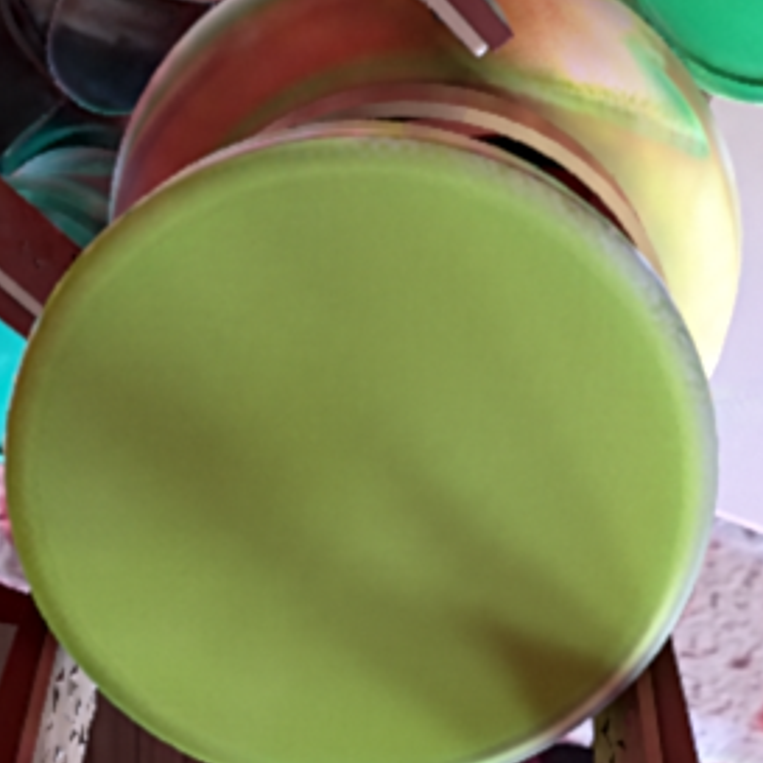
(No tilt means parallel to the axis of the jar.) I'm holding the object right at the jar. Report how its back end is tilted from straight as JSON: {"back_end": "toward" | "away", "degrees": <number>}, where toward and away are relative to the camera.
{"back_end": "toward", "degrees": 9.8}
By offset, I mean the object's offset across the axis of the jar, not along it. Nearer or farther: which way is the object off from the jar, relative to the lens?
Farther
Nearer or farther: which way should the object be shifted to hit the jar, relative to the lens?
Nearer
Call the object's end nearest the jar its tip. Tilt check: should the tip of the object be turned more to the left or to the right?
right
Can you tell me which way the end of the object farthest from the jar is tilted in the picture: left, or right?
Right
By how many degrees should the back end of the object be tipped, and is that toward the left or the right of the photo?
3.9°, toward the left.
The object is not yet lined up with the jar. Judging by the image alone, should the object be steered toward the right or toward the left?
Toward the right
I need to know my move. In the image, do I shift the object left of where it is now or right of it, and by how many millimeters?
Right of it, 4.8 mm
